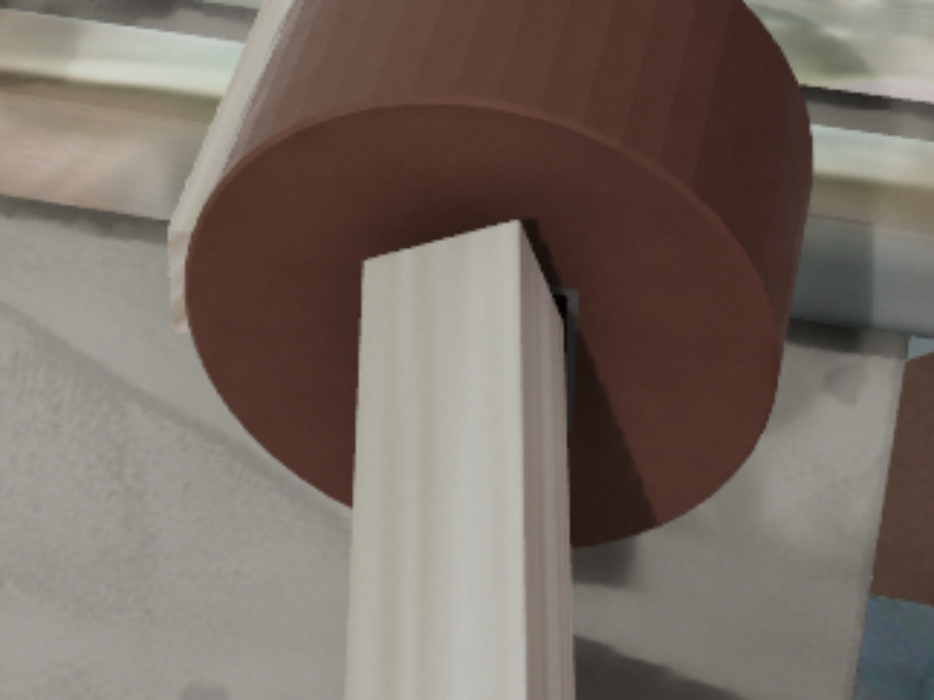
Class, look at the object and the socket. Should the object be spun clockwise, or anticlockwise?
clockwise
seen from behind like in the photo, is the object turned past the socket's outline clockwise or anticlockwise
anticlockwise
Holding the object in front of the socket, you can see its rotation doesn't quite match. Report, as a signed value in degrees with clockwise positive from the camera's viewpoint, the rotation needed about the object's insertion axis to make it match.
+18 degrees
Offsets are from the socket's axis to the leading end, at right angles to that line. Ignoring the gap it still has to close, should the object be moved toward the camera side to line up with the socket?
No
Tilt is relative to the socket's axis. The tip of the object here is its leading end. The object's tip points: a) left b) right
a
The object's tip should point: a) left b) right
b
